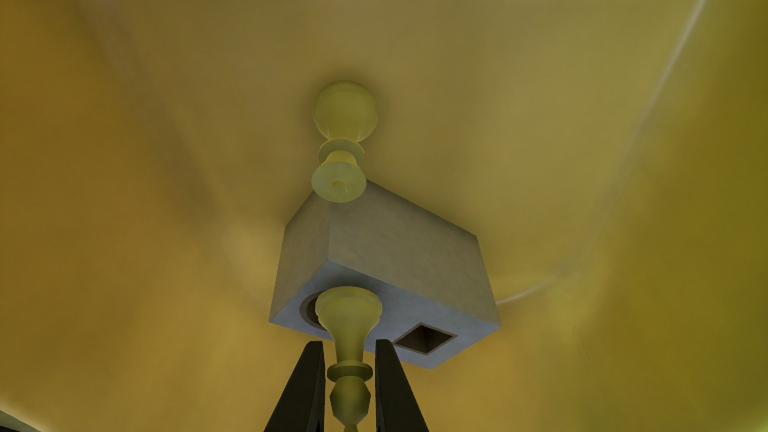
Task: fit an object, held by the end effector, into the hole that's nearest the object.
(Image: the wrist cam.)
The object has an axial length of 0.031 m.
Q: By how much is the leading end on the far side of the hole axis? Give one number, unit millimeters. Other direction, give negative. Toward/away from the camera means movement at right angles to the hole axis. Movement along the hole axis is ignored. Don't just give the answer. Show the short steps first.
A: Leading end at [349, 304], hole at [340, 312]
Gap along the axis ≈ 2.7 mm
Pushed straight in, it lands at [349, 295]
Its miss has a component of 17.4 px nearer to the camera
Scale that way ≈ 2.13 px/mm
Offset = 17.4 / 2.13 = 8.2 mm
Final answer: -8.2
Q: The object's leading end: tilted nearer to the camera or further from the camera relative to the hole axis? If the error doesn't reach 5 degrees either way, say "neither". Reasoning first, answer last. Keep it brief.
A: If it were straight, the object would be seen about 57° from end-on
It's seen about 57° from end-on
Its tail end leans 57 - 57 = 0°
Final answer: neither
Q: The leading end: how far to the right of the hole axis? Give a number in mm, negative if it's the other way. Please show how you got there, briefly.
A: Leading end at [349, 304], hole at [340, 312]
Gap along the axis ≈ 2.7 mm
Pushed straight in, it lands at [349, 295]
Its miss has a component of 8.0 px to the right
Scale that way ≈ 3.81 px/mm
Offset = 8.0 / 3.81 = 2.1 mm
Final answer: +2.1
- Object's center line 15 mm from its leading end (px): [348, 361]
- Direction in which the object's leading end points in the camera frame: [-0.05, -0.71, 0.71]
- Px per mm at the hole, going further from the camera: 2.0
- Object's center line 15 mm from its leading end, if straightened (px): [348, 361]
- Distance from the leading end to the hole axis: 8.4 mm
